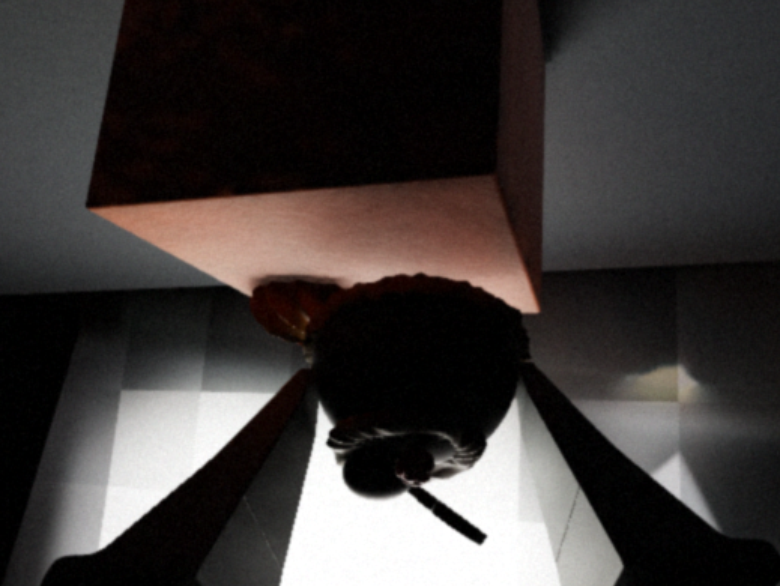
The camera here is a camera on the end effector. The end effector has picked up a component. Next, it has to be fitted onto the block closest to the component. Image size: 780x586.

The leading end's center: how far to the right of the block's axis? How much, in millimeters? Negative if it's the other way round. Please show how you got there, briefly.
Leading end at [417, 342], block at [355, 270]
Gap along the axis ≈ 20.9 mm
Pushed straight on, it lands at [422, 275]
Its miss has a component of 67.4 px to the right
Scale that way ≈ 3.34 px/mm
Offset = 67.4 / 3.34 = 20.2 mm
Answer: 20.2
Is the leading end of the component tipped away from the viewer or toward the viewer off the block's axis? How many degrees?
21° away
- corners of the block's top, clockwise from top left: [80, 207], [497, 171], [542, 313], [287, 317]
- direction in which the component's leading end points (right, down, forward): [0.00, -0.84, 0.54]
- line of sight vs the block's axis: 71°
